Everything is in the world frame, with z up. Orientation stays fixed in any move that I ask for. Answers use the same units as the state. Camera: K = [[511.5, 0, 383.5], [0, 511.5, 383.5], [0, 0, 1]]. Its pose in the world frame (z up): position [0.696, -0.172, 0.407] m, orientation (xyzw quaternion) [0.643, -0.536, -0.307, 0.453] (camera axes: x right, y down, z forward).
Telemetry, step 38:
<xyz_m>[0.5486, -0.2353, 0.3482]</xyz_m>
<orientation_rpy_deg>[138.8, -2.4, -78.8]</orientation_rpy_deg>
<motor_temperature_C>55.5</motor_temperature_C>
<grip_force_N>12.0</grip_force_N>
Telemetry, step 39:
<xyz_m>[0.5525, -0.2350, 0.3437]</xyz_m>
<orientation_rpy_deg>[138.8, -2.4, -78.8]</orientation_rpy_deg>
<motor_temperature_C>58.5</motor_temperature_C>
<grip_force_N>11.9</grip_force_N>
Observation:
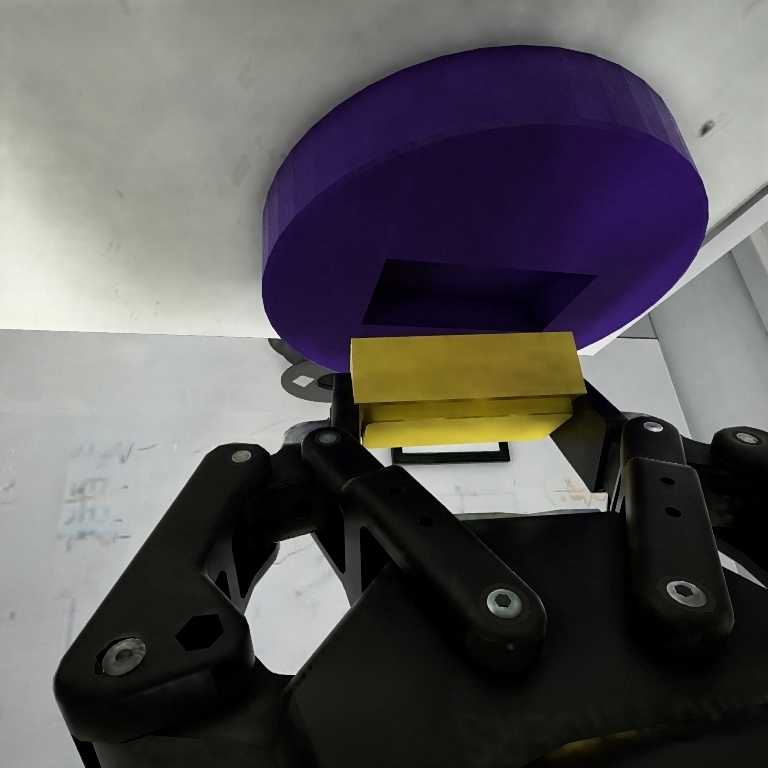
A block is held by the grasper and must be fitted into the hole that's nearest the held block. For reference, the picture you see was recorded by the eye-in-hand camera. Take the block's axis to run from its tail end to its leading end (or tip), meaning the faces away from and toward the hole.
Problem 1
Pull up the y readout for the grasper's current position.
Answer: -0.2350 m
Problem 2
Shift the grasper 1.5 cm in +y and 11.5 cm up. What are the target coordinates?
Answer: [0.5525, -0.2200, 0.4587]
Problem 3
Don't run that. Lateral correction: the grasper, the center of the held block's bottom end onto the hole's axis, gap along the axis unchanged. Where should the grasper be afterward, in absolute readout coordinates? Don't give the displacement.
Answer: [0.5587, -0.2428, 0.3437]
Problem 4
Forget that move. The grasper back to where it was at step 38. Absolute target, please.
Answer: [0.5486, -0.2353, 0.3482]
